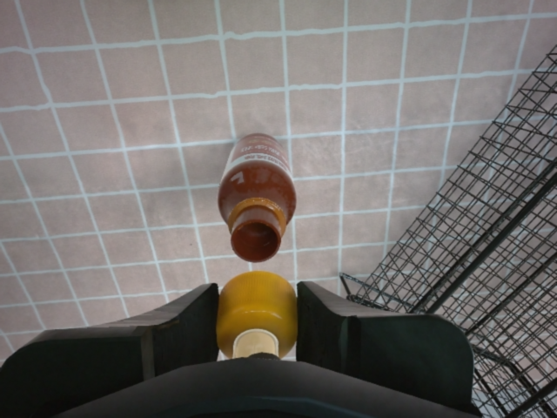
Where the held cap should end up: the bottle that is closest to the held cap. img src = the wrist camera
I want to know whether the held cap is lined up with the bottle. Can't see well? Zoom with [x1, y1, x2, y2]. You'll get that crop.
[180, 210, 360, 390]
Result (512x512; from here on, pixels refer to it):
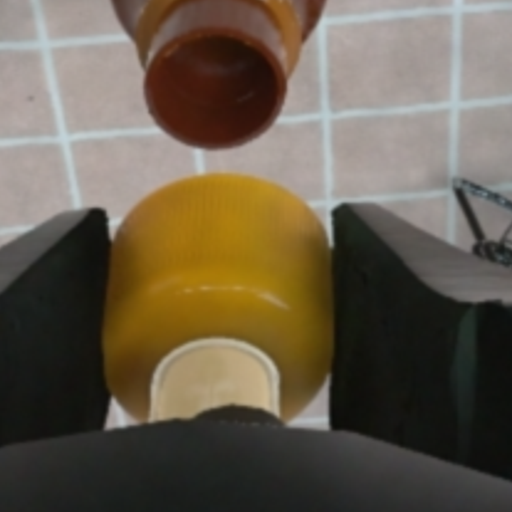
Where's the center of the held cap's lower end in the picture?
(221, 260)
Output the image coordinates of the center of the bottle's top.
(215, 91)
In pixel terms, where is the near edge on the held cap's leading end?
(223, 170)
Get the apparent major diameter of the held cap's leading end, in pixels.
221
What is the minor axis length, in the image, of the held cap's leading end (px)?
171
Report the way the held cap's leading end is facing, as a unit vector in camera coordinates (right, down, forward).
[-0.05, -0.43, 0.90]
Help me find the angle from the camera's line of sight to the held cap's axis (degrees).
42
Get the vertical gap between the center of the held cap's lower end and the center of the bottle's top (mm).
30
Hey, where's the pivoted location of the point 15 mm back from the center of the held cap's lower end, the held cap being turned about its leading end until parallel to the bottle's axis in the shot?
(219, 340)
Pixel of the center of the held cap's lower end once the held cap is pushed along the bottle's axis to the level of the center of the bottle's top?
(223, 143)
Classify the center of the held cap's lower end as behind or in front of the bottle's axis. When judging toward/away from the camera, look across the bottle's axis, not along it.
behind
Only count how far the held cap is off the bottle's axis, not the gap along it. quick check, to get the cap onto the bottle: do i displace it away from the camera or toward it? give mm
toward the camera, 11 mm
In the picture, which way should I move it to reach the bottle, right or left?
left
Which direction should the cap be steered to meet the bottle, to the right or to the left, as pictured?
It should be steered to the left.
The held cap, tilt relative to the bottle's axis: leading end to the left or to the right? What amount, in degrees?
0°
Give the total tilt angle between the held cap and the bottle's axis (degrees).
0
